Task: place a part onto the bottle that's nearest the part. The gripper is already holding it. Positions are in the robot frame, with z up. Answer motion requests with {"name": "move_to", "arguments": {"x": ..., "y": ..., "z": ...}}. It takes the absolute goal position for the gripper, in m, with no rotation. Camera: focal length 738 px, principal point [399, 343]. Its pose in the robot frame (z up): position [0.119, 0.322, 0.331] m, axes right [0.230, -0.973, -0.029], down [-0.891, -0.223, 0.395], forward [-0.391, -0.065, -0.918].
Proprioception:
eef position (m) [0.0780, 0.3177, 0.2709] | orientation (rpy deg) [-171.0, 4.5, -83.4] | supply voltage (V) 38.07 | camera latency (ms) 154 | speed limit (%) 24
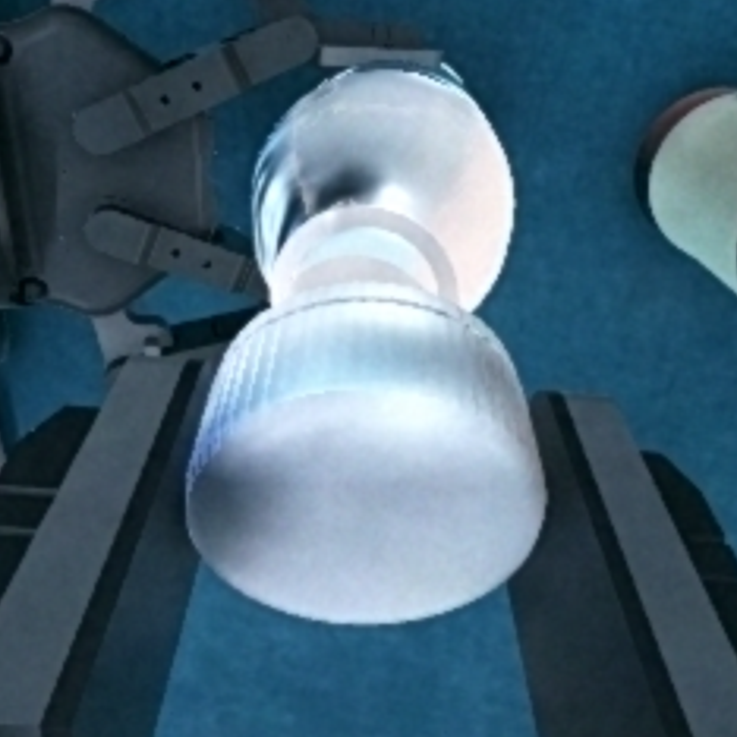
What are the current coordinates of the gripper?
[0.0780, 0.3177, 0.2709]

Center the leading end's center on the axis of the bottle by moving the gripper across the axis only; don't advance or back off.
{"name": "move_to", "arguments": {"x": 0.0720, "y": 0.3204, "z": 0.2709}}
